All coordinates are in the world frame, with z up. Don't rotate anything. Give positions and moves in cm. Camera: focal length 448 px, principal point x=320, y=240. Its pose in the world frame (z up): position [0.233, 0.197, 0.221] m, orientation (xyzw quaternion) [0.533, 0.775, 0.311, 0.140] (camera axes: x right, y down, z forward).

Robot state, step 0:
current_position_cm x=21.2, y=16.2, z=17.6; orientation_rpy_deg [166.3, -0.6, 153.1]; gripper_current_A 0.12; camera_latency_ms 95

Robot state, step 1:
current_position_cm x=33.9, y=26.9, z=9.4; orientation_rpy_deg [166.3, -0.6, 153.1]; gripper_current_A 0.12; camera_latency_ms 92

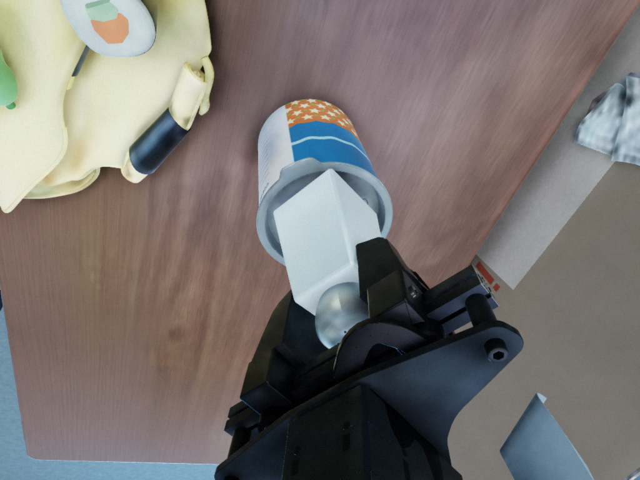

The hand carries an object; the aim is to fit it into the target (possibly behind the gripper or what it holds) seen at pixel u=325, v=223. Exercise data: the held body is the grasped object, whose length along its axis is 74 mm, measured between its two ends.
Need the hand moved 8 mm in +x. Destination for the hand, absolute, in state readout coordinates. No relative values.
x=34.7, y=26.9, z=9.4

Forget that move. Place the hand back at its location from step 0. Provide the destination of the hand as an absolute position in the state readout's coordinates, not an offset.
x=21.2, y=16.2, z=17.6

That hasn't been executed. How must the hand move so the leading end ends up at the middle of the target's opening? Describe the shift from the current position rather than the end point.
x=0.8, y=0.4, z=-0.2

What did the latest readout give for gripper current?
0.12 A
